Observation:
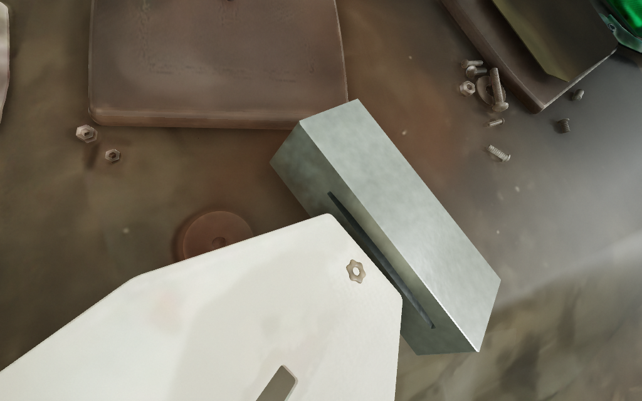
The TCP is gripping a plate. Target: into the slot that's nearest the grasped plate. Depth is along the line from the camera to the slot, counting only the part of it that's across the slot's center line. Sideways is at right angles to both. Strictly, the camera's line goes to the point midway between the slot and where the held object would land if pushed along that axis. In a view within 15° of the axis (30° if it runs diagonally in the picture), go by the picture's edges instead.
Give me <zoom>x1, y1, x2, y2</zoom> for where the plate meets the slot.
<zoom>150, 21, 530, 401</zoom>
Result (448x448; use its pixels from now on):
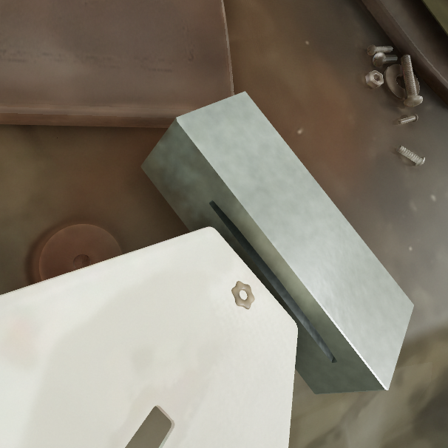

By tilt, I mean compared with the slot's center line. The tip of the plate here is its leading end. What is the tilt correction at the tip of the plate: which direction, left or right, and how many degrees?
Right, 7°

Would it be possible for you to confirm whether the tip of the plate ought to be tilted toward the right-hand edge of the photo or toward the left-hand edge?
It ought to be tilted toward the right-hand edge.

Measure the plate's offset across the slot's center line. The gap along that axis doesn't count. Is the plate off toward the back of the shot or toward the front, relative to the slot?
Toward the front

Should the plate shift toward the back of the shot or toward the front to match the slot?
Toward the back
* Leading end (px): (253, 272)
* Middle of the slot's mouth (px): (273, 280)
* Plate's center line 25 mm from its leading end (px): (212, 335)
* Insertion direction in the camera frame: [0.60, -0.43, 0.68]
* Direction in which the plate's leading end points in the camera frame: [0.50, -0.49, 0.71]
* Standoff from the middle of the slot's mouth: 5 mm
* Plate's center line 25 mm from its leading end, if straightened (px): (202, 328)
